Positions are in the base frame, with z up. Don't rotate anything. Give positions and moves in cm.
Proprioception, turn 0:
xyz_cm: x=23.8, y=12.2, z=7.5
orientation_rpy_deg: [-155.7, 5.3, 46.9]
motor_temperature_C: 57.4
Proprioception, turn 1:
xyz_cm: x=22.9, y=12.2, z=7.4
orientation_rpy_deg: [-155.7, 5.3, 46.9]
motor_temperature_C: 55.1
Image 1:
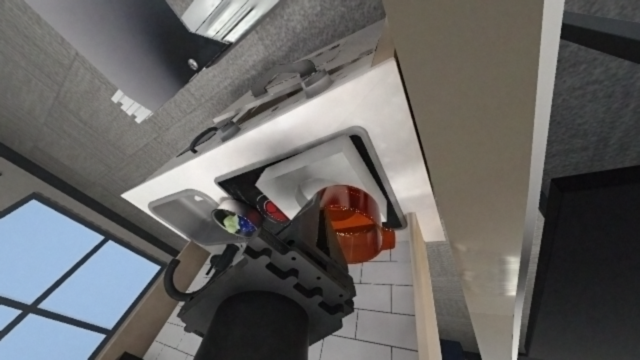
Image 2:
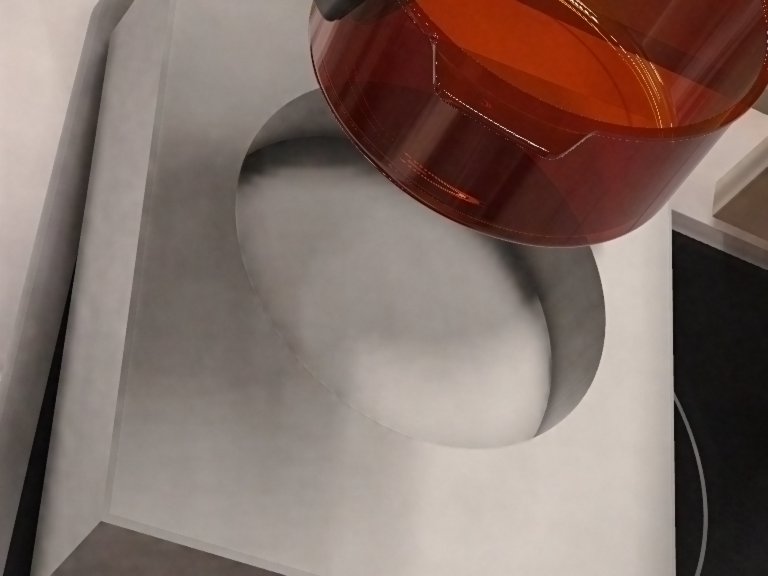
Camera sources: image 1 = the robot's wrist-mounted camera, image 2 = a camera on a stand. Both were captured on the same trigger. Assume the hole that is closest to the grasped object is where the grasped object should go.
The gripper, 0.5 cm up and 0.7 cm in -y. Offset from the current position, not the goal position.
x=0.0, y=-0.7, z=0.5

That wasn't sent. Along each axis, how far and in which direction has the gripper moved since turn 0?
x=-0.9, y=0.0, z=-0.1

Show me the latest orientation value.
[-155.7, 5.3, 46.9]
